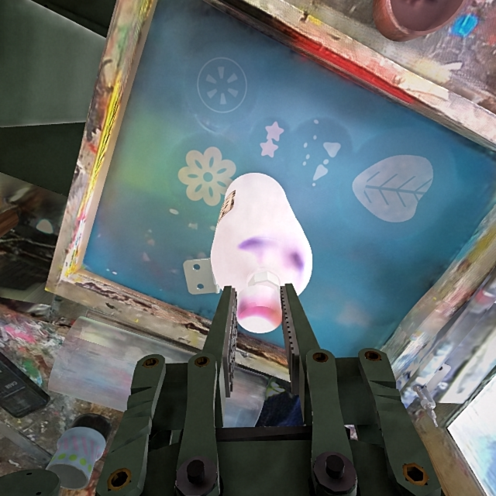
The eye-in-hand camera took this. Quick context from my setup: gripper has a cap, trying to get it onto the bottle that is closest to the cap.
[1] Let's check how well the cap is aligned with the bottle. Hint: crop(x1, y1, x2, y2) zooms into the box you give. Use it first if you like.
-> crop(220, 250, 320, 350)
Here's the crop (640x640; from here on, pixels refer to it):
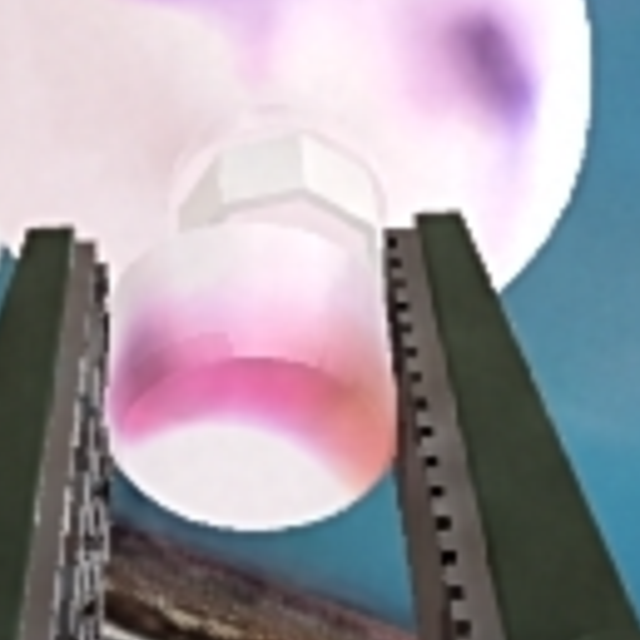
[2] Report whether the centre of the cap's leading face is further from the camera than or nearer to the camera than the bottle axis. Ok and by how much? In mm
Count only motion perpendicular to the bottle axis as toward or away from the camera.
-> Nearer, 3.2 mm
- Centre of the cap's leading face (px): (247, 322)
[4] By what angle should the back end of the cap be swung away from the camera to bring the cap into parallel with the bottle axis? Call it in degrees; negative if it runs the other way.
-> -14
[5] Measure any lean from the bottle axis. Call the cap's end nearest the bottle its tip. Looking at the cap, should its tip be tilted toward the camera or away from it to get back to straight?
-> away
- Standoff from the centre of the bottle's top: 12.3 mm
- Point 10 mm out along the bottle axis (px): (288, 334)
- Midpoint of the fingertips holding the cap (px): (248, 342)
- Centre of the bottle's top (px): (284, 282)
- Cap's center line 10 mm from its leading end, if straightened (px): (249, 379)
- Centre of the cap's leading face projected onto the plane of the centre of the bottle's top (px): (244, 257)
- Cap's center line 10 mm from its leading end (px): (250, 399)
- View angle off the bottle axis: 31°
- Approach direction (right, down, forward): [0.01, -0.39, 0.92]
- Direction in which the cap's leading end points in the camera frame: [0.00, -0.59, 0.80]
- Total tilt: 14°
